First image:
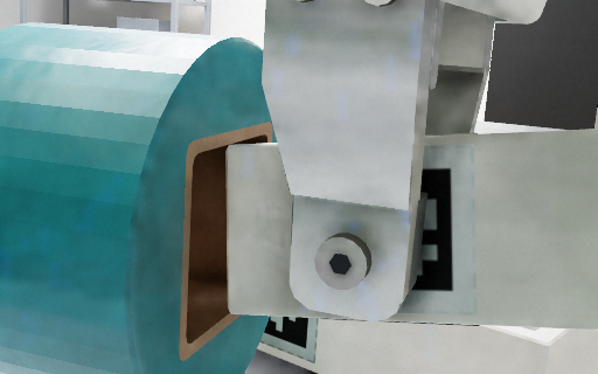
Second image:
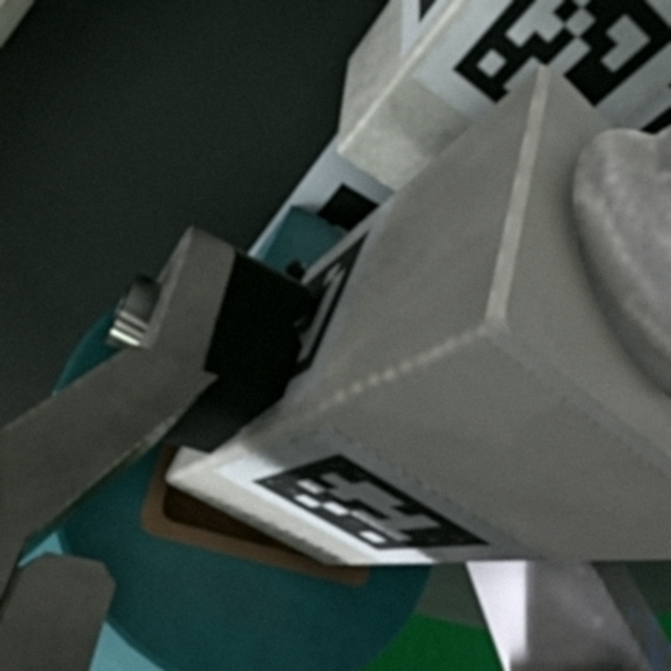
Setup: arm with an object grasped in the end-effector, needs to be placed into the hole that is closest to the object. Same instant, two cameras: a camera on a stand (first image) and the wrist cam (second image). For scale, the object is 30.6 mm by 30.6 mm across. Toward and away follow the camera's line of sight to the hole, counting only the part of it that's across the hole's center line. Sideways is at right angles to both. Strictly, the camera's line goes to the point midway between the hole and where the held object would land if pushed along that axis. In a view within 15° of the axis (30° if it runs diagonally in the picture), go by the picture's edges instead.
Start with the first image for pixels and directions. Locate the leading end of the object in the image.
(259, 226)
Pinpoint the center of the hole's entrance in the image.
(230, 231)
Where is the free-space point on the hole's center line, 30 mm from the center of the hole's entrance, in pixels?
(380, 255)
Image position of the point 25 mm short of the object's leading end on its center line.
(384, 226)
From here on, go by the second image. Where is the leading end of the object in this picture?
(286, 439)
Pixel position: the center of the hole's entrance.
(281, 444)
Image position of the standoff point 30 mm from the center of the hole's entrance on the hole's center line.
(382, 373)
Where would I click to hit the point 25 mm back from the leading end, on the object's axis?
(373, 403)
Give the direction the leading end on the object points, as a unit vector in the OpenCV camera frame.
[-0.53, 0.34, 0.78]
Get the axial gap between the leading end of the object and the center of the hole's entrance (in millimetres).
5.2
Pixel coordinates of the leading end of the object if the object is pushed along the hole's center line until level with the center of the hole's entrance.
(272, 449)
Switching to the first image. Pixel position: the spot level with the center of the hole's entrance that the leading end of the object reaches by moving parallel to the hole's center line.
(234, 222)
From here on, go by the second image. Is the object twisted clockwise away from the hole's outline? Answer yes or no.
Yes
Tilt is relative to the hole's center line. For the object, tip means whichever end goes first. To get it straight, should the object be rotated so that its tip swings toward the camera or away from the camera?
Toward the camera
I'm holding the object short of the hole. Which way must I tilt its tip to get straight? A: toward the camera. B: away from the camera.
A
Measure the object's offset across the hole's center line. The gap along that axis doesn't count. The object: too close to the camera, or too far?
Too close
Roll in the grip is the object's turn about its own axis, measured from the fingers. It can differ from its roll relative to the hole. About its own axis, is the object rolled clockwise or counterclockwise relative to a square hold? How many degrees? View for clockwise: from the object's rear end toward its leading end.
11° clockwise
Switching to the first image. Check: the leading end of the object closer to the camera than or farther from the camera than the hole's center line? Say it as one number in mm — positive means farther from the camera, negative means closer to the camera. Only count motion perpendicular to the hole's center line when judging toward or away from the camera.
1.2
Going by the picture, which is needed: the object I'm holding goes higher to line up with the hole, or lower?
lower
